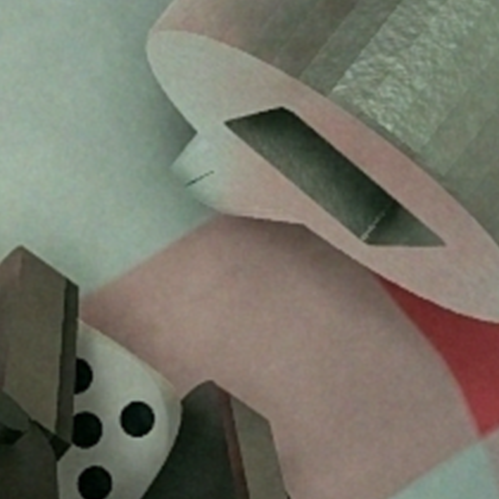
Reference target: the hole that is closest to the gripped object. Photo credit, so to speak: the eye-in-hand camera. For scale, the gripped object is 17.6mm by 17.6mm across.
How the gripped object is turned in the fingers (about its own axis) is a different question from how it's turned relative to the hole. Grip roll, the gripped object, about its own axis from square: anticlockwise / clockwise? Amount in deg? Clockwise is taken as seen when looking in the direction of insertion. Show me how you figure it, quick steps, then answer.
Across its leading end, its midline runs from [39, 302] to [178, 400]
Square in the fingers, that would run from [39, 302] to [177, 400]
So it's rolled about 1° anticlockwise
Answer: Anticlockwise, 1°
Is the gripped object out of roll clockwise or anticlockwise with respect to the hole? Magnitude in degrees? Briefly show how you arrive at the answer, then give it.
Across its leading end, its midline runs from [39, 302] to [178, 400]
Matched to the hole, that would run from [38, 302] to [178, 400]
So it's rolled about 1° clockwise
Answer: Clockwise, 1°
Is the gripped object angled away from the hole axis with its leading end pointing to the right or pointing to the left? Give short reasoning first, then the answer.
Leading end at [109, 351]
10 mm back along its center line: [54, 434]
If it were straight, that would be at [47, 430]
The difference has a component of 8.2 px to the right
At about 10.02 px/mm, that's 8.2 / 10.02 = 0.8 mm
Its back end leans asin(0.8 / 10) = 5° that way, so its leading end points to the left
Answer: Left
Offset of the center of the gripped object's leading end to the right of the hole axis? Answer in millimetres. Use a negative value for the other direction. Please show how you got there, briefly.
Leading end at [109, 351], hole at [329, 180]
Gap along the axis ≈ 23.6 mm
Pushed straight in, it lands at [254, 166]
Its miss has a component of 67.9 px to the left
Scale that way ≈ 10.46 px/mm
Offset = 67.9 / 10.46 = 6.5 mm
Answer: -6.5
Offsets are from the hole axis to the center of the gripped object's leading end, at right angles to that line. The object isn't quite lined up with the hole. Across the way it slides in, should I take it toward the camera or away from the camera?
toward
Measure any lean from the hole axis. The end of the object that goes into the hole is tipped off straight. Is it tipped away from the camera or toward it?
away
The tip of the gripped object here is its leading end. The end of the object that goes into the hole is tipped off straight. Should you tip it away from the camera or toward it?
toward
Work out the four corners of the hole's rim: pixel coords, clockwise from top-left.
[220, 121], [285, 105], [450, 246], [367, 246]
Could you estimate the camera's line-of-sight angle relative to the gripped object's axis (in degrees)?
82°
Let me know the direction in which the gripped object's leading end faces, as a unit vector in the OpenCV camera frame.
[0.55, -0.83, 0.06]
